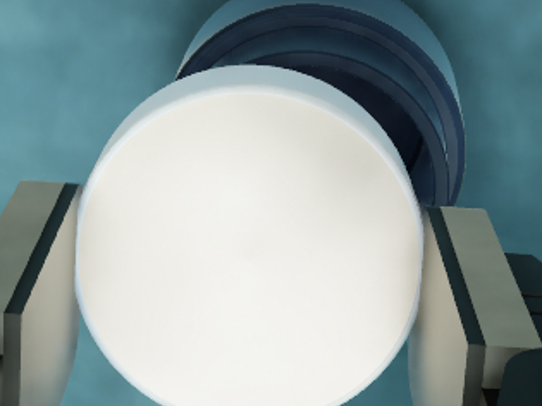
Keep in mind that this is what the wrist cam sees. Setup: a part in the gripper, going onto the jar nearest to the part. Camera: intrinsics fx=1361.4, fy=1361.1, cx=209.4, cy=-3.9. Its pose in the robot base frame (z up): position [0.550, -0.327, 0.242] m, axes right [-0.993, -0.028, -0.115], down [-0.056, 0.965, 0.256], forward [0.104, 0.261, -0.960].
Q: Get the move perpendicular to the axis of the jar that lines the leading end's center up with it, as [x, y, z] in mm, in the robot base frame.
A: [-6.2, -1.4, 0.0]
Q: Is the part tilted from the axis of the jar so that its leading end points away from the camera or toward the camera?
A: away
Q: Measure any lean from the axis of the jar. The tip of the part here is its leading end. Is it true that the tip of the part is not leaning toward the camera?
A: Yes
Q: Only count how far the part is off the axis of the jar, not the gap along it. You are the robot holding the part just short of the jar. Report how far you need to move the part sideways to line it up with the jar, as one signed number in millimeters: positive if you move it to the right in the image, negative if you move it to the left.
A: +6.0 mm
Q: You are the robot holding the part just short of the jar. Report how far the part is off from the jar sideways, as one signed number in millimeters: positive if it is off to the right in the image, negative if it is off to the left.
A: -6.0 mm
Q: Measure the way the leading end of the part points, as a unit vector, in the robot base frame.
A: [0.06, 0.13, -0.99]
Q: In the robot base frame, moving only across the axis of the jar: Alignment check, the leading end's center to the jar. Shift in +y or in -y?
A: -y
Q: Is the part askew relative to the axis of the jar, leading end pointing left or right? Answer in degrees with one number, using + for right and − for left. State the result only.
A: -2.7
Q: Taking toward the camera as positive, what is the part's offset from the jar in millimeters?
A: -2.1 mm
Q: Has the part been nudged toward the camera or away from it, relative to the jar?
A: Away from it
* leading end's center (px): [249, 227]
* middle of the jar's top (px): [306, 186]
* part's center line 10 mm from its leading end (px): [248, 254]
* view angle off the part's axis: 17.5 degrees
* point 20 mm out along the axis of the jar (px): [297, 255]
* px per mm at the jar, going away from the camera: 7.3
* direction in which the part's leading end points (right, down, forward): [0.05, -0.14, 0.99]
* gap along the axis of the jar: 10.6 mm
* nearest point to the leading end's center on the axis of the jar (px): [302, 220]
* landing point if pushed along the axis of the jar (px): [257, 193]
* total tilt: 8.0 degrees
